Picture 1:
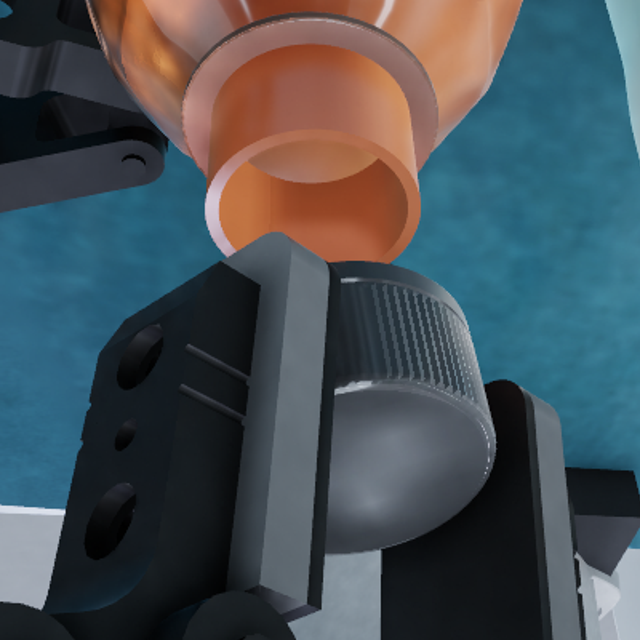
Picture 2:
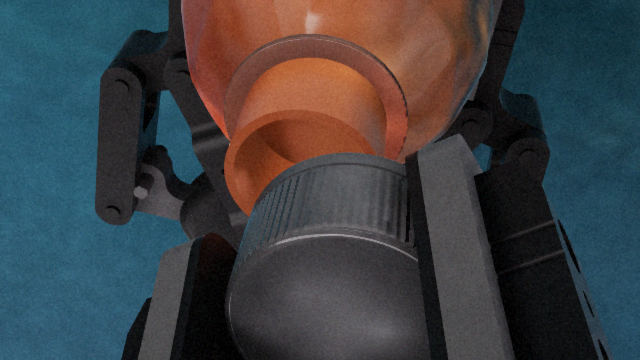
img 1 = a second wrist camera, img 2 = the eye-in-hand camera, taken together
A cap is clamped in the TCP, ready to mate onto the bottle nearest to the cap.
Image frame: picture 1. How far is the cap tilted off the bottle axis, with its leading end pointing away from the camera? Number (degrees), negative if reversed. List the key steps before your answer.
Leading end at (339, 355)
10 mm back along its center line: (350, 424)
If it were straight, that would be at (342, 426)
The difference has a component of 1.5 px toward the camera
At about 5.72 px/mm, that's 1.5 / 5.72 = 0.3 mm
Its back end leans asin(0.3 / 10) = 2° that way, so its leading end points away from the camera
=> 2
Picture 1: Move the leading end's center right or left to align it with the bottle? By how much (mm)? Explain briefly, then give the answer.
Leading end at (339, 355), bottle at (314, 213)
Gap along the axis ≈ 14.6 mm
Pushed straight on, it lands at (335, 264)
Its miss has a component of 19.0 px right
Scale that way ≈ 8.42 px/mm
Offset = 19.0 / 8.42 = 2.3 mm
=> Left, 2.3 mm
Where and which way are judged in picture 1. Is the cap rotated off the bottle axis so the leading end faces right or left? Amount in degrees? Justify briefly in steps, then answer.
Leading end at (339, 355)
10 mm back along its center line: (350, 424)
If it were straight, that would be at (342, 426)
The difference has a component of 7.3 px right
At about 9.35 px/mm, that's 7.3 / 9.35 = 0.8 mm
Its back end leans asin(0.8 / 10) = 5° that way, so its leading end points left
=> Left, 5°
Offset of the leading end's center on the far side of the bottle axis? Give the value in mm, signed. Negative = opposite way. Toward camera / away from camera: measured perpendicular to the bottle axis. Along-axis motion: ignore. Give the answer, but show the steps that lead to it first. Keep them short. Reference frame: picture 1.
Picture 1: leading end at (339, 355), bottle at (314, 213)
Picture 2: leading end at (353, 244), bottle at (302, 178)
Let g be the gap along the axis, d the offset away from picture 1's camera, and s the offset to the right in picture 1
s ≈ 2.3 mm
In picture 1 it looks 16.3 mm out along the axis: 0.68 g + 0.74 d - 0.01 s = 16.3
In picture 2 it looks 8.8 mm across the axis (right is positive): 1.0 d + 0.08 s = 8.8
Solving: g = 14.6 mm, d = 8.6 mm
=> 8.6
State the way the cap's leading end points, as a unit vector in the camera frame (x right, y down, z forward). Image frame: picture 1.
[-0.20, -0.66, 0.72]
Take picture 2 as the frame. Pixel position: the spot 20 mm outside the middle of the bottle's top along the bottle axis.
(284, 265)
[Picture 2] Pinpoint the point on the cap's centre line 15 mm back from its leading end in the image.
(343, 316)
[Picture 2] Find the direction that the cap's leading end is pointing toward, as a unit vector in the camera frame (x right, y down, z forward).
[0.11, -0.53, 0.84]
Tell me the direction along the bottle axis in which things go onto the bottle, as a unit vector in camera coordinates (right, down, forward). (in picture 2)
[0.11, -0.59, 0.80]
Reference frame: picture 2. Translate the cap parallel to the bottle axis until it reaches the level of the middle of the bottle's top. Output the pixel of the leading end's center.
(359, 182)
